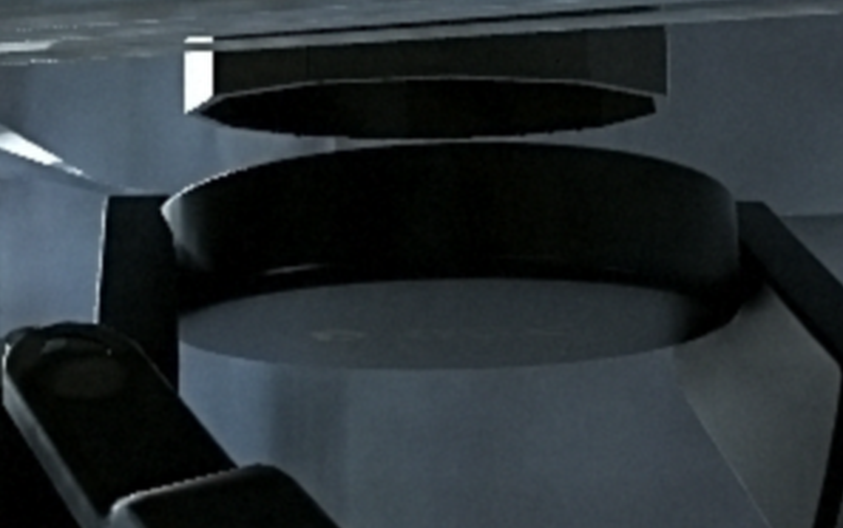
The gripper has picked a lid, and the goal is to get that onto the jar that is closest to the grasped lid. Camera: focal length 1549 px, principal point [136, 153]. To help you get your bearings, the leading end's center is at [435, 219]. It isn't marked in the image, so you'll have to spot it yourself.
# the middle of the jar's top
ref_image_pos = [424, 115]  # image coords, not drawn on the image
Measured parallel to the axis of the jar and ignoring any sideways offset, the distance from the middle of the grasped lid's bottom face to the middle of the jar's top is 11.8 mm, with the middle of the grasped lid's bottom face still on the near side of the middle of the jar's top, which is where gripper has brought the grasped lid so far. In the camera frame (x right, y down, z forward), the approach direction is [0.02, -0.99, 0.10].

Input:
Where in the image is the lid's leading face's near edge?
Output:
[434, 140]
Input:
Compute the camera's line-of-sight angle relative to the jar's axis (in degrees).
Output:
83°
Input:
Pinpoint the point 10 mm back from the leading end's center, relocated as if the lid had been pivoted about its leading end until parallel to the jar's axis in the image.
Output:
[435, 314]
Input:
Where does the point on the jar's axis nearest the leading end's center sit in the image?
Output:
[423, 222]
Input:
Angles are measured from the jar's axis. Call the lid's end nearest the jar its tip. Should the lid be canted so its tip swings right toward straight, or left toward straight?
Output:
Right
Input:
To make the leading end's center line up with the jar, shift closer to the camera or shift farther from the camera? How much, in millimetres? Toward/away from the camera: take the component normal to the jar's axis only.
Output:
Unclear from this view: probably between 2 mm farther and 12 mm farther. A closer look or another angle would help.
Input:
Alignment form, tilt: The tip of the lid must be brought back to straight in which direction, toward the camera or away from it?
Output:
The tip must be brought back 10° toward the camera.
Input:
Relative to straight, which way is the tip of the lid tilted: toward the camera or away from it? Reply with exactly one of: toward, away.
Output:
away
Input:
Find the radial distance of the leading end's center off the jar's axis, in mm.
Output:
7 mm
